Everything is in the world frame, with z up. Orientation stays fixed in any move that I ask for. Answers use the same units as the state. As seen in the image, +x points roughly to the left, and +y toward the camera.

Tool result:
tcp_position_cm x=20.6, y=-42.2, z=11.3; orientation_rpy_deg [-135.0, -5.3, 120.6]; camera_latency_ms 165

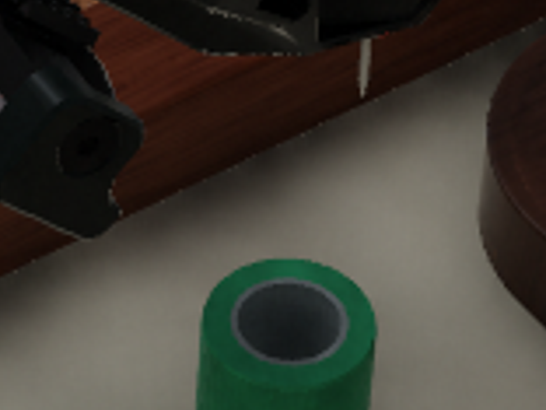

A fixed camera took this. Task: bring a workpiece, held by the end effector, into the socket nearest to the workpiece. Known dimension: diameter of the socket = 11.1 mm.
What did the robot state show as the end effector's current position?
x=20.6, y=-42.2, z=11.3
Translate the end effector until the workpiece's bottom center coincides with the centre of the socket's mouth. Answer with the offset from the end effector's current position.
x=0.6, y=0.5, z=-2.9
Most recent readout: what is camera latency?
165 ms
